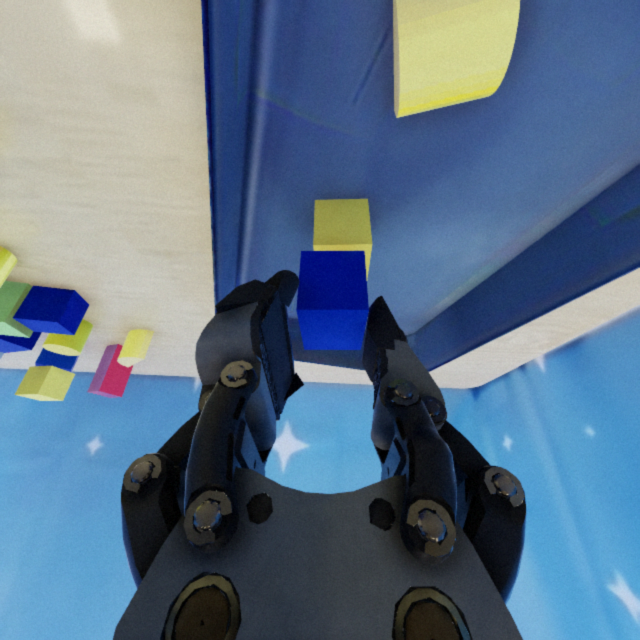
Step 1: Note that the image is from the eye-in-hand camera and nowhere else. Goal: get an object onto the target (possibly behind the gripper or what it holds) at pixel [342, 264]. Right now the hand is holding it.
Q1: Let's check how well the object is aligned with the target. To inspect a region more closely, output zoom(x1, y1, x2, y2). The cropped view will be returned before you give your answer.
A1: zoom(230, 190, 410, 370)
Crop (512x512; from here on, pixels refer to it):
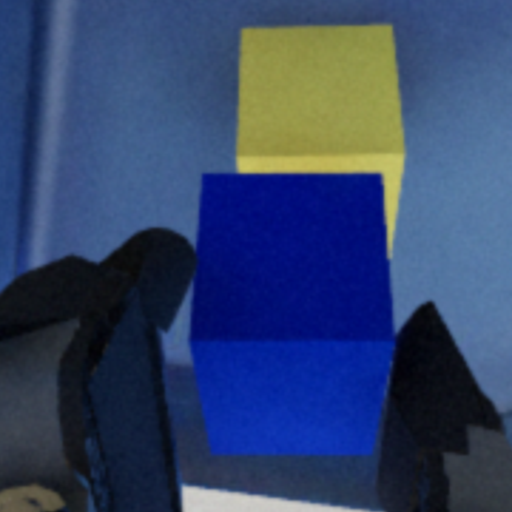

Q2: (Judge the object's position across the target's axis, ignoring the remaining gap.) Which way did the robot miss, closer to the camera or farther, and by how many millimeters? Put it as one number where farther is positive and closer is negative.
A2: -3 mm

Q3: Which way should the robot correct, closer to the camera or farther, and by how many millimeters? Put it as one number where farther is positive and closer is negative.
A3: +3 mm

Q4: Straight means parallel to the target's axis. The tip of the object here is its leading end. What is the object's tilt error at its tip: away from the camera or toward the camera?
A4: The tip is off by 2° away from the camera.

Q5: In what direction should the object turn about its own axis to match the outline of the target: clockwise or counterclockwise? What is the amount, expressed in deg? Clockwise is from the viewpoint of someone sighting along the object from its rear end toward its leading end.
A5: 1 deg counterclockwise

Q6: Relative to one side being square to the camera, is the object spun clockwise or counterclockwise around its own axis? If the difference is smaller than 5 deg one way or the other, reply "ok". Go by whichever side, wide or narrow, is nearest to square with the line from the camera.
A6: ok

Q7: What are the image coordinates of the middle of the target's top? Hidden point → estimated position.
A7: (319, 213)

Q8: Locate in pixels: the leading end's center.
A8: (291, 248)

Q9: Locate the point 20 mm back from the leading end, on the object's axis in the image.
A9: (291, 348)

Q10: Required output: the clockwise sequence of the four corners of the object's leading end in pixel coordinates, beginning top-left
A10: (202, 173), (382, 172), (364, 308), (219, 308)

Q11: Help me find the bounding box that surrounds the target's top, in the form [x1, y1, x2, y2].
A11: [236, 154, 406, 262]

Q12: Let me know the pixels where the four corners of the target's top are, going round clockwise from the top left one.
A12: (236, 157), (406, 154), (390, 260), (246, 262)

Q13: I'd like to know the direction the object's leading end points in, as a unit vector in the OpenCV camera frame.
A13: [0.03, -0.86, 0.51]

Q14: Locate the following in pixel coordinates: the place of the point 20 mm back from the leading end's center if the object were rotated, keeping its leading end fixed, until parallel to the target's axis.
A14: (291, 350)

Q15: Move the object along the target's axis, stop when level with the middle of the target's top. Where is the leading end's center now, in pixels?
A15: (292, 201)
